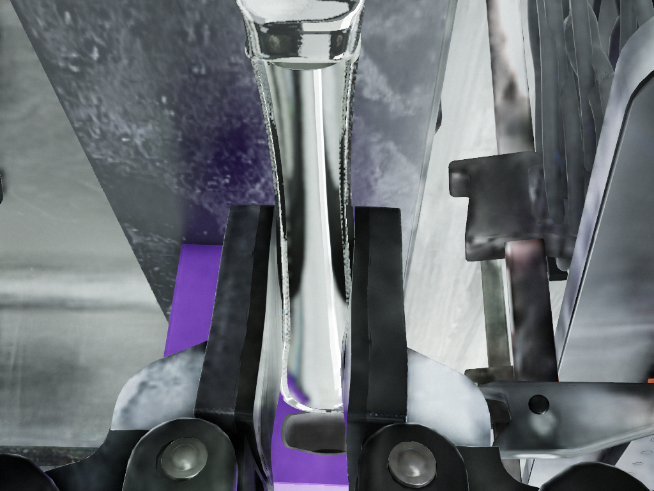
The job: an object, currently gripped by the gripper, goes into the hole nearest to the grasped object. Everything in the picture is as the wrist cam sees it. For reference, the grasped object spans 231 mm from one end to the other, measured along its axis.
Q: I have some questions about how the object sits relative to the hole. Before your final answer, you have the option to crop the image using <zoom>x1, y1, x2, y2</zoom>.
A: <zoom>240, 230, 500, 490</zoom>
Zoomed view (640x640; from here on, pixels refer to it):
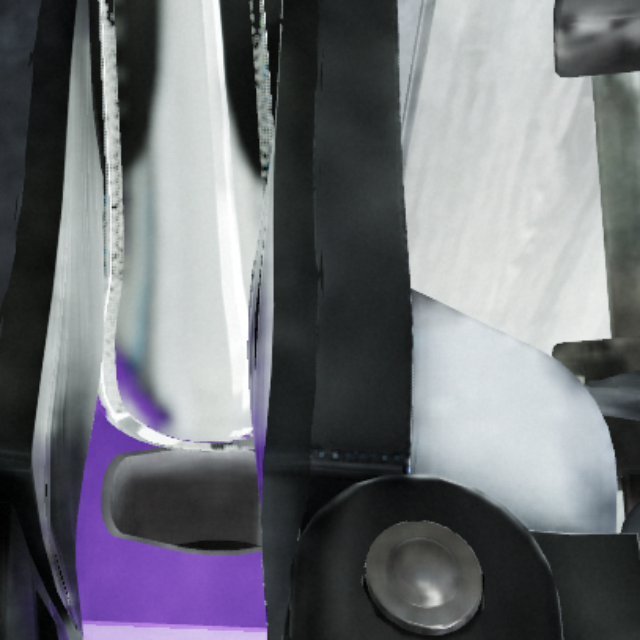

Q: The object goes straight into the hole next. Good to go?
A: Yes. It's lined up and straight, so slide it straight in.

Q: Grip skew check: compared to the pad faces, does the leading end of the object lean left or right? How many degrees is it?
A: 0 degrees

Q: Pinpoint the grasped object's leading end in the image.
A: (207, 414)

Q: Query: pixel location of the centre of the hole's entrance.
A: (214, 498)

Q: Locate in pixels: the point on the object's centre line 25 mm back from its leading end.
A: (202, 308)

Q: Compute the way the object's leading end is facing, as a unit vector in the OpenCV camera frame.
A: [0.01, 0.52, 0.86]

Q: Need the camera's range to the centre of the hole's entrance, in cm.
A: 20.2 cm

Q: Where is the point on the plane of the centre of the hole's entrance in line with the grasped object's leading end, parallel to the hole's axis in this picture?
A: (215, 498)
